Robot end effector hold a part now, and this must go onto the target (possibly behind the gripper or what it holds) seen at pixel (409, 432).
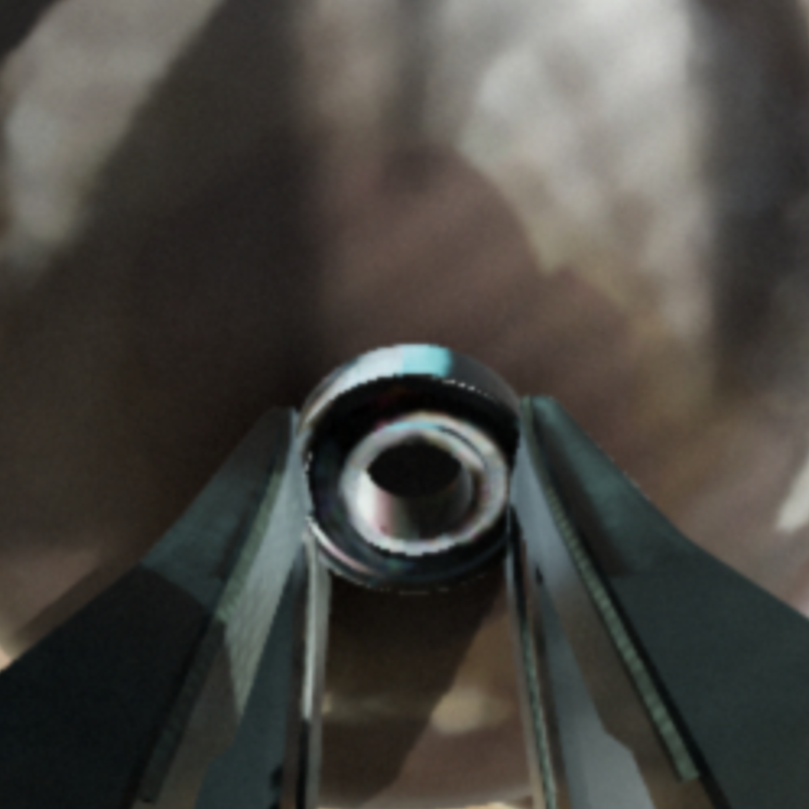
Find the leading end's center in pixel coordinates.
(412, 454)

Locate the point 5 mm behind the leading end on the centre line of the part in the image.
(413, 475)

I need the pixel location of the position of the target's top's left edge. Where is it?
(99, 444)

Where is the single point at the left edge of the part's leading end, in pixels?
(292, 461)

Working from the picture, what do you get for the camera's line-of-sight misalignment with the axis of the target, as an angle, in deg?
22

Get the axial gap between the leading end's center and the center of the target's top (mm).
3.6

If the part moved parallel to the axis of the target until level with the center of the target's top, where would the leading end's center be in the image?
(411, 442)

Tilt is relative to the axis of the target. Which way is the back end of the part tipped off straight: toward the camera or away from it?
The back end is tipped away from the camera.

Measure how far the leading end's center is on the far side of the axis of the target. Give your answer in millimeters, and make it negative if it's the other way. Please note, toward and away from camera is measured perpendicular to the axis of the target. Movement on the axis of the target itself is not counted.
1.4

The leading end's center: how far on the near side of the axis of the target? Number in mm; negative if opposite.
-1.4
